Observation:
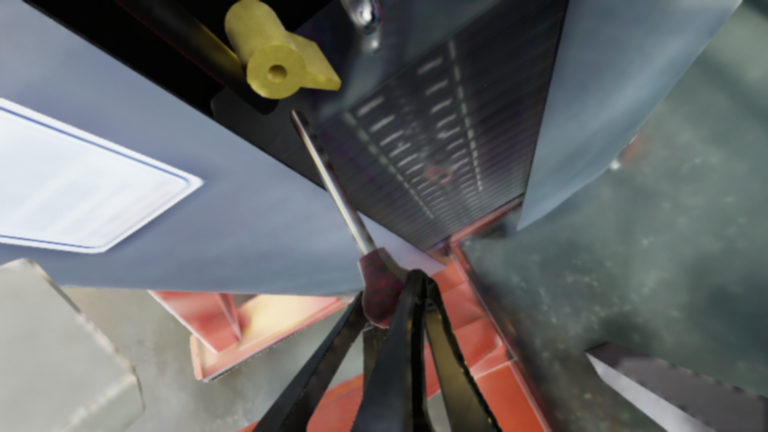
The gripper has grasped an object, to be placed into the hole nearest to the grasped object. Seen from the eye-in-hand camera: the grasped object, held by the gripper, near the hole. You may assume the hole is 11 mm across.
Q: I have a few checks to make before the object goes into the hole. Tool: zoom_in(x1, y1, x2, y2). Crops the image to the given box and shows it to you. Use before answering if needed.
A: zoom_in(220, 0, 350, 130)
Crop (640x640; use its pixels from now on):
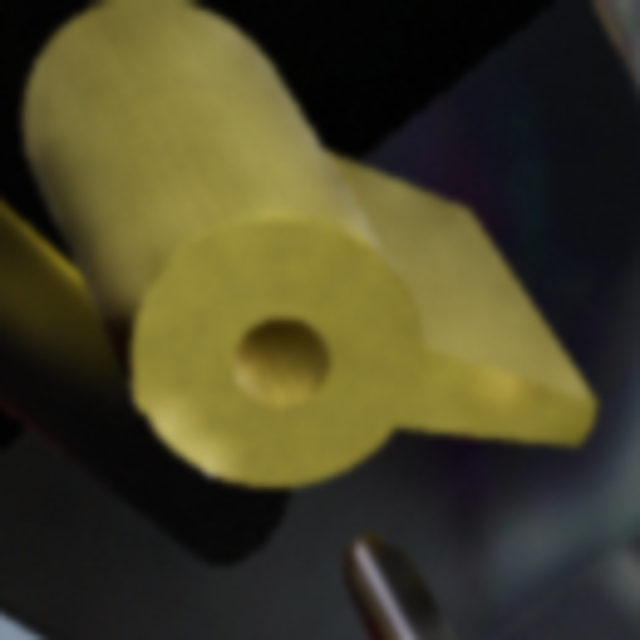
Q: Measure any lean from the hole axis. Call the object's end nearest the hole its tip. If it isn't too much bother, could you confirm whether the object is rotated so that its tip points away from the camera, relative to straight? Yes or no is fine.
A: No
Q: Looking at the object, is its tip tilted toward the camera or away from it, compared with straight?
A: toward
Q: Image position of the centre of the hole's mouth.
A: (282, 363)
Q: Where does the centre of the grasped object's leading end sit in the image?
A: (364, 547)
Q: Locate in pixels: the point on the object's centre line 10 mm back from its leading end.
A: (400, 615)
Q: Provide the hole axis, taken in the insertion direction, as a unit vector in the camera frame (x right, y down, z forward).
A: [-0.46, -0.79, 0.41]
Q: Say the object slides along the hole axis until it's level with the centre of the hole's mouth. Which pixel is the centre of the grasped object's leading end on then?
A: (274, 374)
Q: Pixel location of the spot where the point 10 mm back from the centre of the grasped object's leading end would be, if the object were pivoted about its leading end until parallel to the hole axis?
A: (395, 607)
